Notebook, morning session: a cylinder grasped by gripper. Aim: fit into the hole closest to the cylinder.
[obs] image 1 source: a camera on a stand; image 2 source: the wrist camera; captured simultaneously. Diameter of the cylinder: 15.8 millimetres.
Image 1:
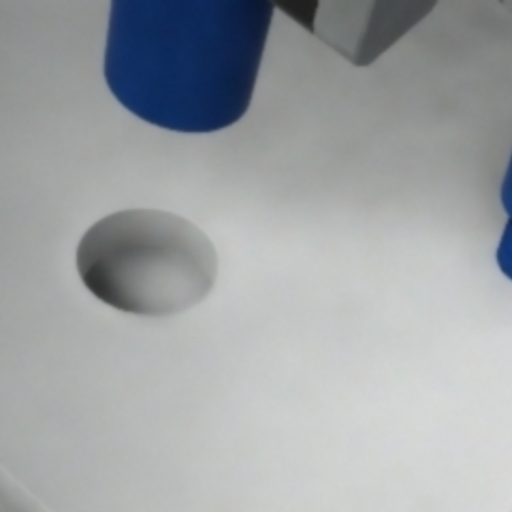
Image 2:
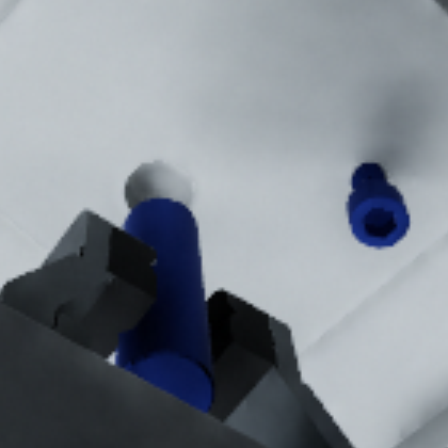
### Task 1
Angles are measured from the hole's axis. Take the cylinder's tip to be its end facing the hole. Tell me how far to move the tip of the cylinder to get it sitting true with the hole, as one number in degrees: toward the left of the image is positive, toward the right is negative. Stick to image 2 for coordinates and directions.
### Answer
-7°
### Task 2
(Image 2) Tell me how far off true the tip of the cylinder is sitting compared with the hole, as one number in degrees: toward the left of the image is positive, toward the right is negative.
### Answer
7°
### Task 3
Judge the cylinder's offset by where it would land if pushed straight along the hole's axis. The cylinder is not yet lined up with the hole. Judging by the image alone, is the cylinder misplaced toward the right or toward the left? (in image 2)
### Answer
Toward the right
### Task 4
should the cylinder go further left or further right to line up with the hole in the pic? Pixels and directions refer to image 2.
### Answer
further left
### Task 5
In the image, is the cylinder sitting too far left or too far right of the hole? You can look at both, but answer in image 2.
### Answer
Right
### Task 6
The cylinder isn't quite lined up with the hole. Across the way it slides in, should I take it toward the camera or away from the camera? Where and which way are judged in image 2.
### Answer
away
